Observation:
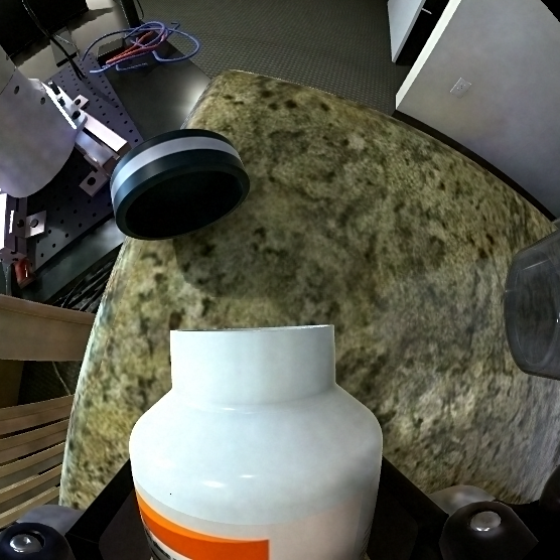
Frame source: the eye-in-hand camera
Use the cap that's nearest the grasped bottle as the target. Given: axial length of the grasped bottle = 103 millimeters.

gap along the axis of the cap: 37.1 mm
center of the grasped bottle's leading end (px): (252, 329)
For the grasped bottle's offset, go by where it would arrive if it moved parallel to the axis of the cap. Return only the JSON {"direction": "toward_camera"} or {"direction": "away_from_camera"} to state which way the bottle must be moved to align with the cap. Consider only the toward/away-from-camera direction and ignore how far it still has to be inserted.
{"direction": "away_from_camera"}
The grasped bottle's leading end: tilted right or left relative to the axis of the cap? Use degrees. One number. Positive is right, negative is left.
19
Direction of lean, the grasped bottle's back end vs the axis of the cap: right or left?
left
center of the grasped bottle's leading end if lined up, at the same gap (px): (229, 336)
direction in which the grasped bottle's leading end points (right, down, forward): [-0.03, -0.98, 0.20]
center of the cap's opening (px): (185, 208)
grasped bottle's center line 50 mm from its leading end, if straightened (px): (326, 517)
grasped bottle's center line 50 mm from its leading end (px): (258, 531)
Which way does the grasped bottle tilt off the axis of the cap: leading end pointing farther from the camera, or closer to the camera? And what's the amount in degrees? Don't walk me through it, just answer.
closer, 1 degree
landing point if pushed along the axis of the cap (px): (195, 172)
